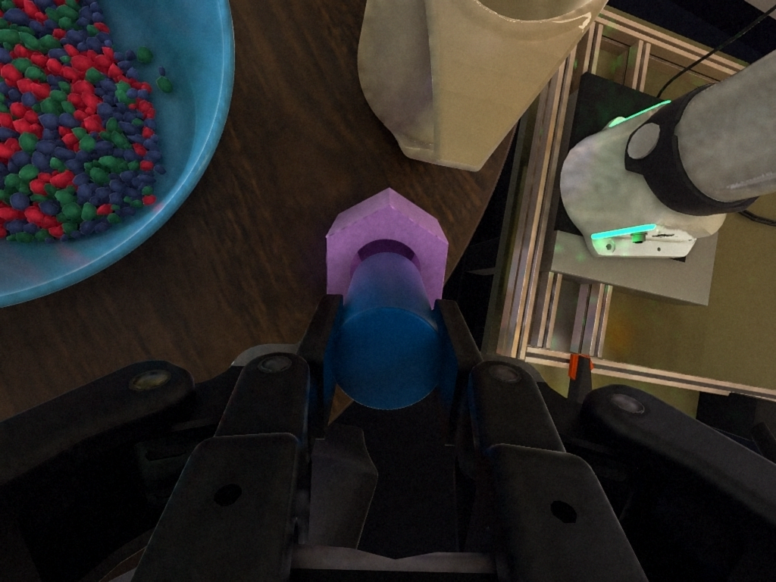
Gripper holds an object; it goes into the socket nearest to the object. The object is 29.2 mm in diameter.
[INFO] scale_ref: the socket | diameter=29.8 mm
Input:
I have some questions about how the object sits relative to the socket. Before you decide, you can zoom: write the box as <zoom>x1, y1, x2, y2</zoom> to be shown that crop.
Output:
<zoom>240, 160, 530, 450</zoom>
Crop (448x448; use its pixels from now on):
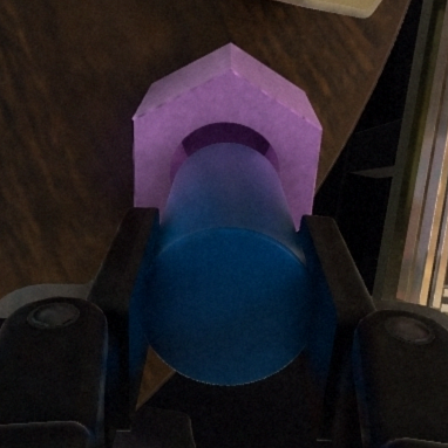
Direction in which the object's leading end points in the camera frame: [-0.01, -0.33, 0.94]
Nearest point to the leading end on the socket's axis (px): (224, 182)

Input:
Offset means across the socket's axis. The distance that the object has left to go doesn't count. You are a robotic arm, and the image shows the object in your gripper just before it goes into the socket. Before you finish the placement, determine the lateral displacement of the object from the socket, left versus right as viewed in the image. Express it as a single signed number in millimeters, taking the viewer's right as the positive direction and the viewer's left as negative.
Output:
+1 mm

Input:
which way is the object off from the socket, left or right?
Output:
right

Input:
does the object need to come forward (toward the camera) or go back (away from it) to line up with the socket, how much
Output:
forward, 4 mm
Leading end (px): (226, 195)
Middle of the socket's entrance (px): (224, 175)
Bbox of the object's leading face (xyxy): [171, 142, 281, 246]
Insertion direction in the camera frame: [0.00, -0.43, 0.90]

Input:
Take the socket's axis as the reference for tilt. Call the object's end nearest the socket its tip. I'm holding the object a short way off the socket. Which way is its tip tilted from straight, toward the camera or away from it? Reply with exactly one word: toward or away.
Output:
away

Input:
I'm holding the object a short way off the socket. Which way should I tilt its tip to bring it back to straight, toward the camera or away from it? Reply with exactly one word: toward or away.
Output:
toward
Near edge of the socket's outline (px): (226, 122)
